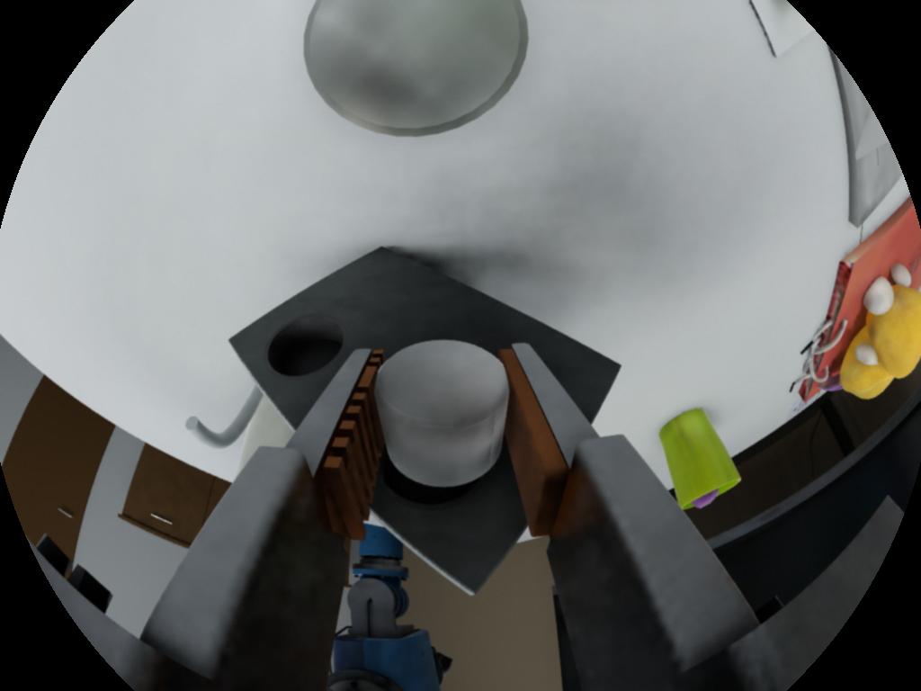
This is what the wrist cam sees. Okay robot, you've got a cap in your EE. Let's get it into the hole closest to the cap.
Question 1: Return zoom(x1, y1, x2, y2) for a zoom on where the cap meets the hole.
zoom(350, 330, 600, 580)
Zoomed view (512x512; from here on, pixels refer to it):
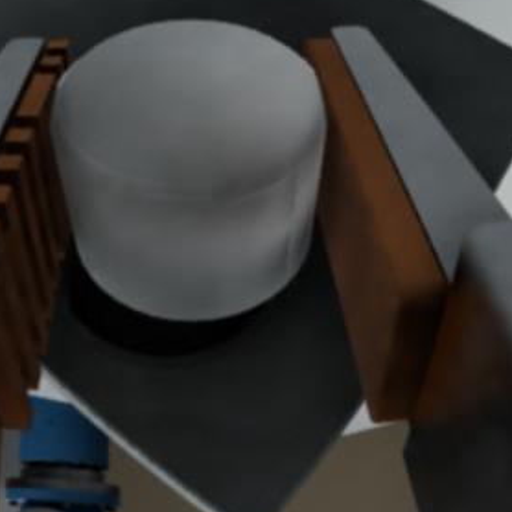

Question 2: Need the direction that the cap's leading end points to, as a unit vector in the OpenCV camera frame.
[-0.01, 0.83, 0.55]

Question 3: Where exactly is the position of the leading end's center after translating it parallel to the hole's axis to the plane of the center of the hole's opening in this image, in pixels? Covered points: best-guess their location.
(193, 245)

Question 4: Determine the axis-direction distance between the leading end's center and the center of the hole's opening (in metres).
0.0062 m

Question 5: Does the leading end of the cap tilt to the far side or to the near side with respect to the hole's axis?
near side

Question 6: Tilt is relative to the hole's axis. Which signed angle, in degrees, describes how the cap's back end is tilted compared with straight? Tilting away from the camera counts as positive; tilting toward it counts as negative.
+12.6°

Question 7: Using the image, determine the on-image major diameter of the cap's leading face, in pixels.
236 px

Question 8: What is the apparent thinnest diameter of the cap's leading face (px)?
179 px

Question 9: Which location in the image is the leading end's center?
(192, 221)

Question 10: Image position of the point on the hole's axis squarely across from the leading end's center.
(163, 223)

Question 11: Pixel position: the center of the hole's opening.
(165, 247)

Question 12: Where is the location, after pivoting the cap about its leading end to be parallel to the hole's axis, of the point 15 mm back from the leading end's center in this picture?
(191, 145)

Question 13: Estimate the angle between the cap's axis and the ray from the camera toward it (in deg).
40.3 degrees

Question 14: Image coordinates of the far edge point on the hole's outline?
(161, 152)
